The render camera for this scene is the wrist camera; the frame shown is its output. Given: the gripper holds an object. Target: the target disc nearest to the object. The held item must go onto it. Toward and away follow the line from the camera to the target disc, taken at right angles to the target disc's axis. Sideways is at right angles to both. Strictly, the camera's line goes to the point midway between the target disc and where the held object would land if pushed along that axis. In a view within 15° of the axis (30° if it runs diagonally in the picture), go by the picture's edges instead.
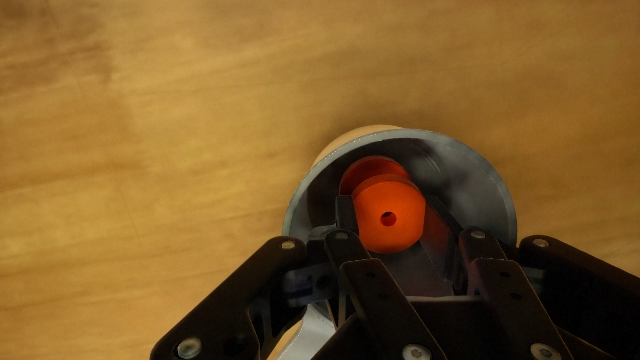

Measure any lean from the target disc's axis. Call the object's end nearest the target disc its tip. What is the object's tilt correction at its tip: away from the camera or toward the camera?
The tip needs 4° away from the camera.

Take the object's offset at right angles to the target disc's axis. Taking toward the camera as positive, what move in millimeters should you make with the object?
5.7 mm

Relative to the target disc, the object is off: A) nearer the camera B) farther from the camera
B

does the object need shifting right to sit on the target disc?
no

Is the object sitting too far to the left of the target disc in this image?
No

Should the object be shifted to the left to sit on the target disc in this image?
Yes
